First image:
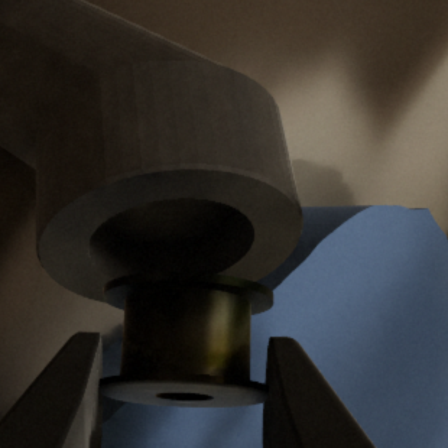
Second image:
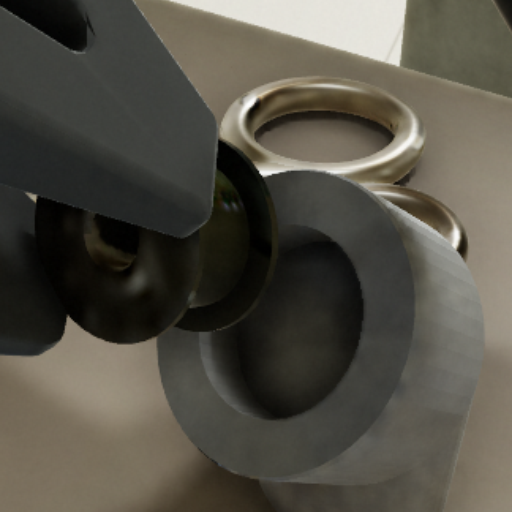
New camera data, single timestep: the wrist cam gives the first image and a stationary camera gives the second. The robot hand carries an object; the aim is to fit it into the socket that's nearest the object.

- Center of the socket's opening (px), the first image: [171, 244]
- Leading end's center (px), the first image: [188, 293]
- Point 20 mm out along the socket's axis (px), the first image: [187, 392]
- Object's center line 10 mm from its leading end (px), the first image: [184, 381]
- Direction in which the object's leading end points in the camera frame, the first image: [0.04, -0.88, 0.47]
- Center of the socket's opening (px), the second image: [277, 321]
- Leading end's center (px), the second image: [198, 233]
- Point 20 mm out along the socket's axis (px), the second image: [147, 280]
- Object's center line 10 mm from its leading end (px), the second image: [124, 235]
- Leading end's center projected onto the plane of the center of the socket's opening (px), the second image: [263, 259]
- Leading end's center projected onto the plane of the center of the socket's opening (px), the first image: [179, 213]
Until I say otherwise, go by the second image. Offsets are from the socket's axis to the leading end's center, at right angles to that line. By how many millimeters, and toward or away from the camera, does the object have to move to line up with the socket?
4.7 mm toward the camera.
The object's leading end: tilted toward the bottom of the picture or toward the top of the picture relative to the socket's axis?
Up
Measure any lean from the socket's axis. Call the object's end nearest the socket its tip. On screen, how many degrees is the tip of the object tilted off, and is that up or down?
16°, up
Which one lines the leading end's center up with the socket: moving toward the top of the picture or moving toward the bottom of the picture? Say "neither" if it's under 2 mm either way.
Down
